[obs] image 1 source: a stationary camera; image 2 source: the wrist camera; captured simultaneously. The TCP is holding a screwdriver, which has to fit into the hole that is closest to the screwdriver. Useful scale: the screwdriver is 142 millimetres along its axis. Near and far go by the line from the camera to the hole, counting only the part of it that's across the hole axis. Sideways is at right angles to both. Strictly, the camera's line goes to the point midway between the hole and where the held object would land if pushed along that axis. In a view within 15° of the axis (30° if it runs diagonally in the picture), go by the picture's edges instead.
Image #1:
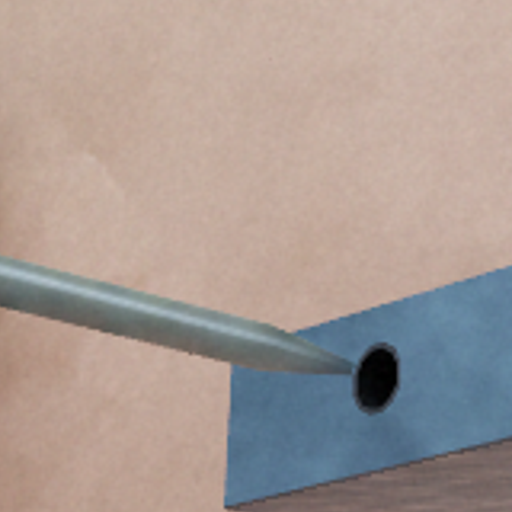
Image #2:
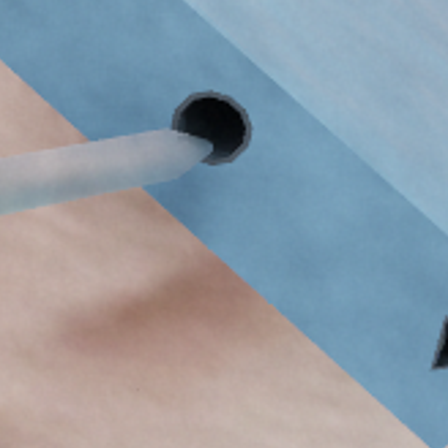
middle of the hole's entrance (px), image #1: (376,378)
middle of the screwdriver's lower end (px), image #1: (351,368)
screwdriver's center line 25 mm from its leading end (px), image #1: (61,300)
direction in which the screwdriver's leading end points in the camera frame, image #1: [0.83, 0.27, 0.49]
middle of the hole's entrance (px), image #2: (211,128)
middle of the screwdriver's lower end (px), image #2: (206,146)
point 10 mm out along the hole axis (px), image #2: (179,180)
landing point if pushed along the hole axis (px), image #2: (216,130)
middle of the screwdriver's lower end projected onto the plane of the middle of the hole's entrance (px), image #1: (379,376)

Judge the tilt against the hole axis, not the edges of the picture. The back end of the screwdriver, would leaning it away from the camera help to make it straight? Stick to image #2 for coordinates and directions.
Yes

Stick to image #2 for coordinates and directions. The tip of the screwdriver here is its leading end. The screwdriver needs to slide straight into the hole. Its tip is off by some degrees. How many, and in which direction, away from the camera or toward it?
11 degrees, away from the camera.

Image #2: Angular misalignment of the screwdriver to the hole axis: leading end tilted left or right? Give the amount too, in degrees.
right, 17°

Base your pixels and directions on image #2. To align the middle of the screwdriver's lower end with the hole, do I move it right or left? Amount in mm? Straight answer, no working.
left, 0.4 mm
